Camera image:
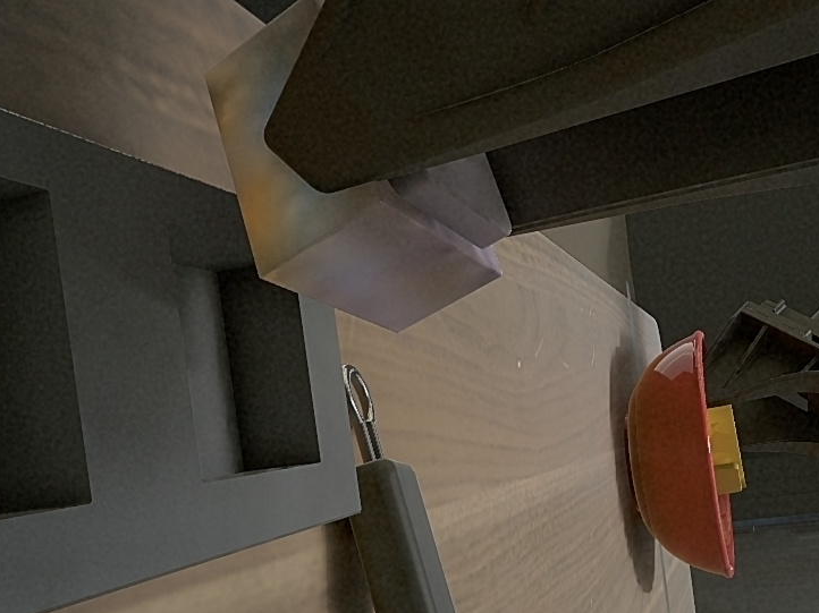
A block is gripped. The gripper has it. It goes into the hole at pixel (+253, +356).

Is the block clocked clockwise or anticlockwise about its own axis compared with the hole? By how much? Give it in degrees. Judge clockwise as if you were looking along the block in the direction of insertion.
Clockwise, 13 degrees
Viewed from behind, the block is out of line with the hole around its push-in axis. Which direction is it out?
Clockwise
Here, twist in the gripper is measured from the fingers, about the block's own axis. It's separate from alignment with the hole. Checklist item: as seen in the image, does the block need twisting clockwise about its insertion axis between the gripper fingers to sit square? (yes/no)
No
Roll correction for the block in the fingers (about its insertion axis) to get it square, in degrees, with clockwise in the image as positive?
-7°
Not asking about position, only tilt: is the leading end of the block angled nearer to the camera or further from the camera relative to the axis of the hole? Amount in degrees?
Further, 3 degrees
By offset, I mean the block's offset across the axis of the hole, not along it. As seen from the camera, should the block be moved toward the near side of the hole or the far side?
near
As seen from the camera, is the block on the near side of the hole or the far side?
far
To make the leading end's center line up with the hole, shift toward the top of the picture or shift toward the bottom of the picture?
Down
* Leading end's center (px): (306, 212)
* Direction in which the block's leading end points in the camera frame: [-0.83, 0.40, 0.40]
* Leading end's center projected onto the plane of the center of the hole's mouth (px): (242, 227)
